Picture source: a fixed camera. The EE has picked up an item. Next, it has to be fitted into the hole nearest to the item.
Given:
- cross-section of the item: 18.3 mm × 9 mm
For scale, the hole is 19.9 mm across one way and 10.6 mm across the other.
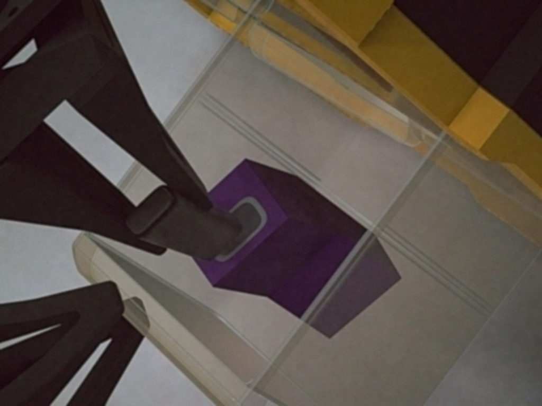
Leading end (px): [220, 238]
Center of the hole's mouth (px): [235, 229]
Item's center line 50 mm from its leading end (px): [160, 214]
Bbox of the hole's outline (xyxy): [209, 202, 261, 255]
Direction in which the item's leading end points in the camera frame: [0.34, 0.16, 0.93]
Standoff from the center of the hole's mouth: 5.8 mm
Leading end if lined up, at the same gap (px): [227, 227]
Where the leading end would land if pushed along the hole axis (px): [228, 239]
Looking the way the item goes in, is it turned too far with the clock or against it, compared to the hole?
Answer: Against it
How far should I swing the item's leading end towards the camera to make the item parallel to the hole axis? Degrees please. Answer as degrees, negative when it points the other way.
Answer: +4
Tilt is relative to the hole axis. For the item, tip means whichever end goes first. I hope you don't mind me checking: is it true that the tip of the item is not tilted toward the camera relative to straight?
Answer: Yes
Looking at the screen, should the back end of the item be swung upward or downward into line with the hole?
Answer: downward
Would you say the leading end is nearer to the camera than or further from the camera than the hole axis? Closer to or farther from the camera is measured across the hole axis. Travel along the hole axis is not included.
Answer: Further
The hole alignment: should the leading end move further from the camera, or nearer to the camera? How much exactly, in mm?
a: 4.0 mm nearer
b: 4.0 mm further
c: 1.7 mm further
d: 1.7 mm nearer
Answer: d
